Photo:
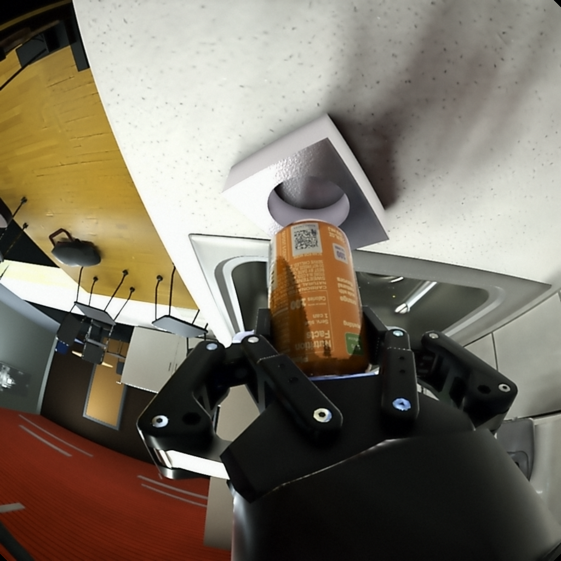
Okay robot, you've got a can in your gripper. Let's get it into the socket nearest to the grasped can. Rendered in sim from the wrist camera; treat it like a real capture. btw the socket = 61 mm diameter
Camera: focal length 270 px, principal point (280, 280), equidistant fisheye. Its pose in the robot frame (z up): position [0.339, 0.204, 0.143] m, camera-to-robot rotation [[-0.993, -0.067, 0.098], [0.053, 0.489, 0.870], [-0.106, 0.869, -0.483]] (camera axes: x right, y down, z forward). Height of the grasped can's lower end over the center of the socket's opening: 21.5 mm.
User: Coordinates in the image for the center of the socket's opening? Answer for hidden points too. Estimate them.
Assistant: (308, 208)

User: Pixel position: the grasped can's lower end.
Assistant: (307, 240)

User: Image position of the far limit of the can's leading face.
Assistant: (306, 259)

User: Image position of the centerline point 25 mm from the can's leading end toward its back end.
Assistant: (310, 269)

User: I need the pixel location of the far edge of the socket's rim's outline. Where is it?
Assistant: (306, 233)

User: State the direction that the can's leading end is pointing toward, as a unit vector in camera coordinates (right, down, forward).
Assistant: [-0.03, -0.85, 0.53]

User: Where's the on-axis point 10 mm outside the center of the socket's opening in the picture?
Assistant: (307, 217)

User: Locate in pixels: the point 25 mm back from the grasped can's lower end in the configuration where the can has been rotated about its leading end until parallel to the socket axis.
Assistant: (305, 269)

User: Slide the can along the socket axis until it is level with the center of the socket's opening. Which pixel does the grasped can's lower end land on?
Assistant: (309, 218)

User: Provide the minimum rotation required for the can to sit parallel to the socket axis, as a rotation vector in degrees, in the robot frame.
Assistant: [-2, 8, 0]

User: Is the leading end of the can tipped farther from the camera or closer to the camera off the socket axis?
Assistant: farther

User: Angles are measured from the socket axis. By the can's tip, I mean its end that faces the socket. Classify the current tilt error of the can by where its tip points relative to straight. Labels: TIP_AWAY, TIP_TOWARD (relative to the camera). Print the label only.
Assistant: TIP_AWAY

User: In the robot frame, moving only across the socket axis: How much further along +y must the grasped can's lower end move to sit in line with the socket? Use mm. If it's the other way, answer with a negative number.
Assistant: -11.9

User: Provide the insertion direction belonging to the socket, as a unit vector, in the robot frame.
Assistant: [0.00, 0.00, -1.00]

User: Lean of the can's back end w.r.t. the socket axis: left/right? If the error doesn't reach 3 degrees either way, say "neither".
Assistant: right

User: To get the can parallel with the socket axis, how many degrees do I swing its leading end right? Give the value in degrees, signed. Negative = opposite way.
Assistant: 8

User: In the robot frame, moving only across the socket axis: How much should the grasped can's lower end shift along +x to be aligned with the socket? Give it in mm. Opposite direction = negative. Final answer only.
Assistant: 1.1

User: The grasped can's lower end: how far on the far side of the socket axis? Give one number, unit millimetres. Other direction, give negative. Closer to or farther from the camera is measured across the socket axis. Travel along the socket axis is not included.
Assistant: 11.9

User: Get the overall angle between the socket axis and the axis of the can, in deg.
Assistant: 8
